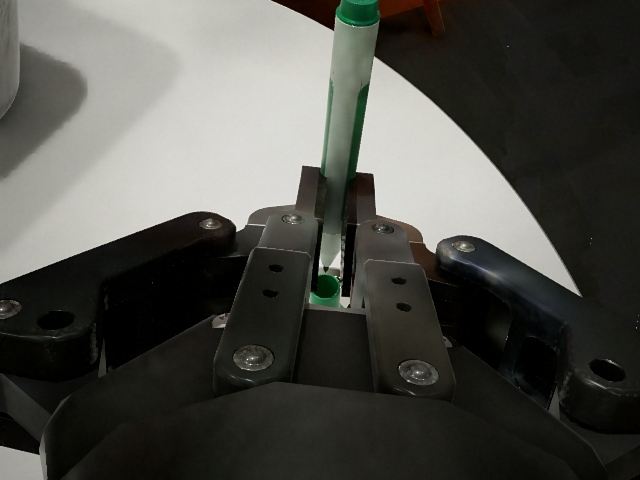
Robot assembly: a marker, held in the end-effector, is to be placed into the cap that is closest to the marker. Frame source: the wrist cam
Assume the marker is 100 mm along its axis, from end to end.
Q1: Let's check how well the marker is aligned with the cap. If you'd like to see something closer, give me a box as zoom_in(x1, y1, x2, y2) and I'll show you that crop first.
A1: zoom_in(280, 200, 380, 300)
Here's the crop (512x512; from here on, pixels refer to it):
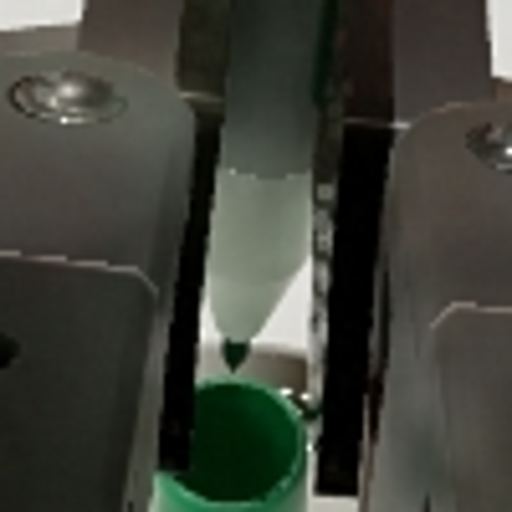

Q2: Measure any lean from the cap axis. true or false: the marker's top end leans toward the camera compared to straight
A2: false

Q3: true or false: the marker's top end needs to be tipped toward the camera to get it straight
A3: true

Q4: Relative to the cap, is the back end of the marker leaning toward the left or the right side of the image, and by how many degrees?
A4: Toward the right side, 5 degrees

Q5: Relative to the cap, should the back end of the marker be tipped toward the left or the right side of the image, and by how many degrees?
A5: Toward the left side, 5 degrees

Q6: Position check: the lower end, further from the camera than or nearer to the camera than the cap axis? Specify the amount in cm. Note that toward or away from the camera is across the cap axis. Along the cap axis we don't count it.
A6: Further, 0.2 cm

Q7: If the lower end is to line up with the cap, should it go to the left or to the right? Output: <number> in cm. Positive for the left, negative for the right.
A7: 0.0
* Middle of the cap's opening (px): (229, 442)
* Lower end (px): (232, 373)
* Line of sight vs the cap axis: 29 degrees
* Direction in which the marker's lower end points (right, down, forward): [-0.07, 0.67, 0.74]
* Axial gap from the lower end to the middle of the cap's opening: 0.5 cm
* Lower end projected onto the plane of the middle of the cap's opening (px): (232, 413)
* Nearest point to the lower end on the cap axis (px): (228, 403)
